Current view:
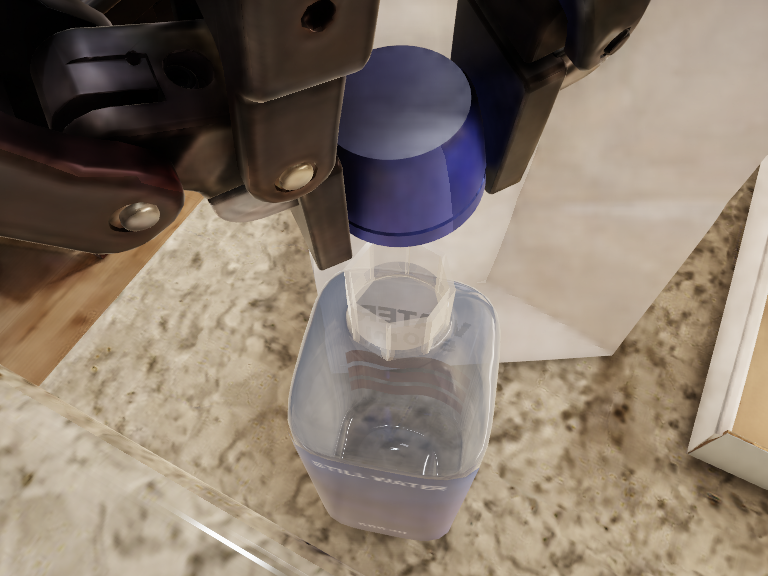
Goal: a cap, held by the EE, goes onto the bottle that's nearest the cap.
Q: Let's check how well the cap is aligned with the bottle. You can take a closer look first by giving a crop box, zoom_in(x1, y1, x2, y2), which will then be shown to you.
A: zoom_in(170, 60, 520, 410)
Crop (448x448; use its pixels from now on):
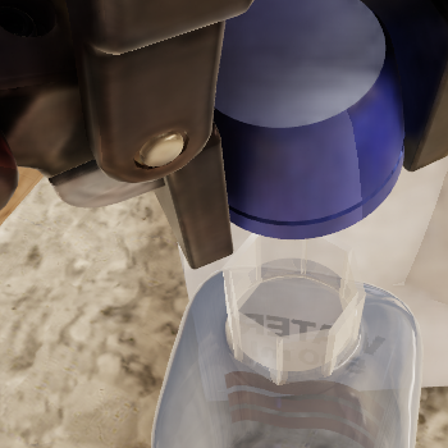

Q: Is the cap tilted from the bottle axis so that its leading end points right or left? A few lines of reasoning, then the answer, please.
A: Leading end at (298, 154)
20 mm back along its center line: (287, 58)
If it were straight, that would be at (302, 51)
The difference has a component of 14.3 px left
At about 7.72 px/mm, that's 14.3 / 7.72 = 1.9 mm
Its top leans asin(1.9 / 20) = 5° that way, so its leading end points right
=> right

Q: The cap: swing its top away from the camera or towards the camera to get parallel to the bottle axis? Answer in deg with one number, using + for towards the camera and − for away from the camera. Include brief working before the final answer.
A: If it were straight, the cap would be seen about 41° from end-on
It's seen about 38° from end-on
Its top leans 41 - 38 = 3° towards the camera, so its leading end points away from the camera
=> -3

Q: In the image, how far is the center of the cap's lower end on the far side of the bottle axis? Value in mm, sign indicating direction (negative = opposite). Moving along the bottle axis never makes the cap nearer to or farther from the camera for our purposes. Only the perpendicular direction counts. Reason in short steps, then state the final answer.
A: Leading end at (298, 154), bottle at (292, 280)
Gap along the axis ≈ 28.9 mm
Pushed straight on, it lands at (294, 258)
Its miss has a component of 21.6 px away from the camera
Scale that way ≈ 4.63 px/mm
Offset = 21.6 / 4.63 = 4.7 mm
=> 4.7

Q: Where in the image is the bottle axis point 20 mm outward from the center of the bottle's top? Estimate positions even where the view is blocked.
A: (295, 214)

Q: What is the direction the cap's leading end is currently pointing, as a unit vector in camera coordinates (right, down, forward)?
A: [0.10, 0.46, 0.88]

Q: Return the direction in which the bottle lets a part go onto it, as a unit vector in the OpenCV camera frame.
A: [0.00, 0.51, 0.86]
